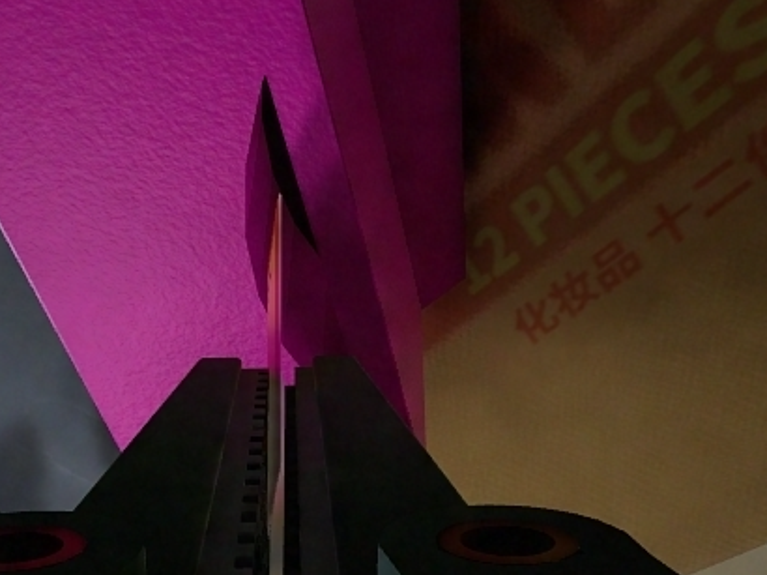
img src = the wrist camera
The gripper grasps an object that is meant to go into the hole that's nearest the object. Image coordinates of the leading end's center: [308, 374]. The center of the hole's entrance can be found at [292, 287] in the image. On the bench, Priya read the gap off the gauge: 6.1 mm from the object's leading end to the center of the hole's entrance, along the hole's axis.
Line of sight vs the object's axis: 35°
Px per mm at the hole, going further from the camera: 6.6
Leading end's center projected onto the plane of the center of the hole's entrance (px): [310, 347]

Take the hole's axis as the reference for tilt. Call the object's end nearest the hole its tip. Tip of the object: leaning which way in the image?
Left

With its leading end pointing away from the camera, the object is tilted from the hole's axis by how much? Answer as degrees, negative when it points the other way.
4

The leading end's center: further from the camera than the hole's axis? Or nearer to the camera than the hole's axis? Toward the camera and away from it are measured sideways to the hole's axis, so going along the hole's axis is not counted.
Further

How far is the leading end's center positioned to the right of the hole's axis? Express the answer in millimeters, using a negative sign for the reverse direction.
3.1

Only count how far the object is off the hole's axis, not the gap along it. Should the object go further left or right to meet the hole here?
left
